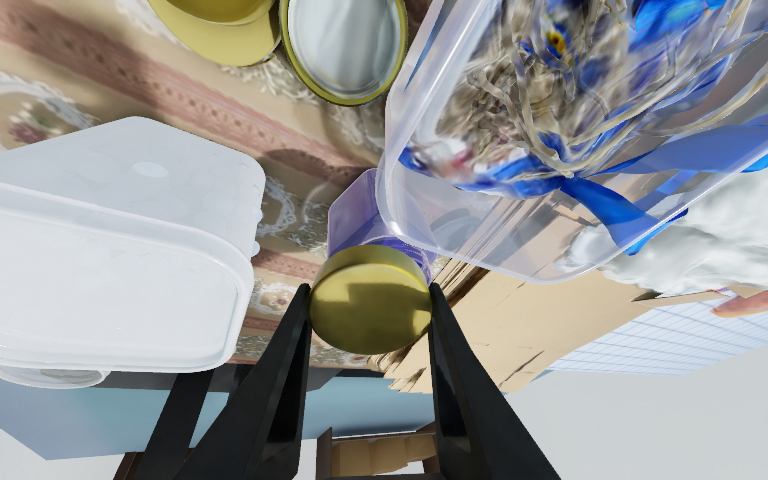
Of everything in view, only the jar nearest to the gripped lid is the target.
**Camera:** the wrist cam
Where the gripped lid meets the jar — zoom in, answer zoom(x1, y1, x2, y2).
zoom(240, 120, 500, 380)
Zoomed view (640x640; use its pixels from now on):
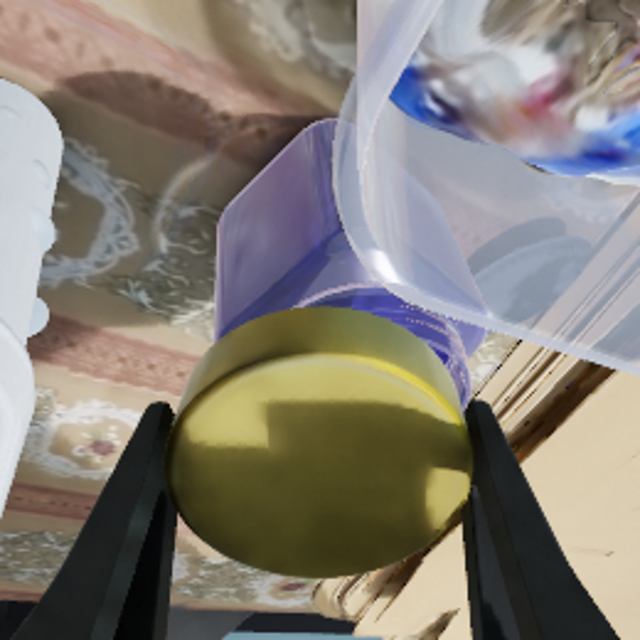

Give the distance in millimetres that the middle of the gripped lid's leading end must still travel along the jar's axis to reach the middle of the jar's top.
16.5 mm

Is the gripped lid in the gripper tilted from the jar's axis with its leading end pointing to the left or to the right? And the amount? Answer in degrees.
Right, 5 degrees

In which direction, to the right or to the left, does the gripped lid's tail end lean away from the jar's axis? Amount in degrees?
Left, 5 degrees

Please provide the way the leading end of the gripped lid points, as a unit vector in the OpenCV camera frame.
[-0.03, -0.49, 0.87]

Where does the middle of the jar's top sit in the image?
(370, 408)

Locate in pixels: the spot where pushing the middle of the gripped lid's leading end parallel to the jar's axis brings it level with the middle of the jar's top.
(313, 365)

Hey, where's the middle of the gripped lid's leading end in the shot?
(321, 425)

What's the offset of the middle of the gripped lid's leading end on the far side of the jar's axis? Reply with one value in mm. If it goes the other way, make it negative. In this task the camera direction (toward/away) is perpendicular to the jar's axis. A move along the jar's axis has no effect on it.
-19.7

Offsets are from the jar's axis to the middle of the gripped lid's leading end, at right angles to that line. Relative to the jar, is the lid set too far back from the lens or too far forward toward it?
Too far forward toward the lens, 19.7 mm.

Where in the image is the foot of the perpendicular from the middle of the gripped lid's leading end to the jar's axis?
(382, 465)

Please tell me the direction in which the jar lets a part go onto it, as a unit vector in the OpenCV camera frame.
[-0.15, -0.67, 0.73]

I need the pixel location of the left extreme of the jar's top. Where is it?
(266, 427)

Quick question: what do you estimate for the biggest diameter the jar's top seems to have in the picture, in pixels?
210 px

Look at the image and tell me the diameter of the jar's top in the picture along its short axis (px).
127 px

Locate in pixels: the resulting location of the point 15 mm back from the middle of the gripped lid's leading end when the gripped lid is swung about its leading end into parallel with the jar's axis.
(330, 490)

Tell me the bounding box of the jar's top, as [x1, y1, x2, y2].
[266, 335, 471, 466]

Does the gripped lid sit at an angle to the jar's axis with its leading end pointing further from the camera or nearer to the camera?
Further

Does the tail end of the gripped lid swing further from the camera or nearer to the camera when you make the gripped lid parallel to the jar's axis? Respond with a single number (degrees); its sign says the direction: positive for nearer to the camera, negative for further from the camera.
-14
